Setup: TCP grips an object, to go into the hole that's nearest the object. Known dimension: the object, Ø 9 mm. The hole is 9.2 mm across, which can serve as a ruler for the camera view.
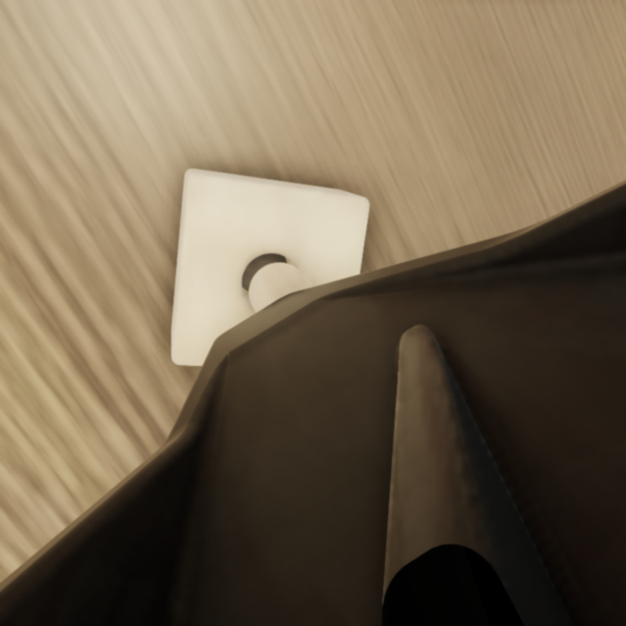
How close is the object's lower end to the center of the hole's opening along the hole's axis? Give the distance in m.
Unclear from nearly end-on: about 0.000 to 0.010 m. A side view would help.
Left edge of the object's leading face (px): (248, 292)
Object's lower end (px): (277, 290)
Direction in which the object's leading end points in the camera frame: [-0.24, -0.32, 0.92]
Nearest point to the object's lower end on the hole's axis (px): (275, 289)
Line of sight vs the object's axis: 20°
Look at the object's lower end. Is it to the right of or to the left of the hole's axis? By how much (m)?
0.000 m
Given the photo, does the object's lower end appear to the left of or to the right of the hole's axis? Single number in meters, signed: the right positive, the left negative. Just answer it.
0.000
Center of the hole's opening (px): (271, 283)
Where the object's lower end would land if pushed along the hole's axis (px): (273, 284)
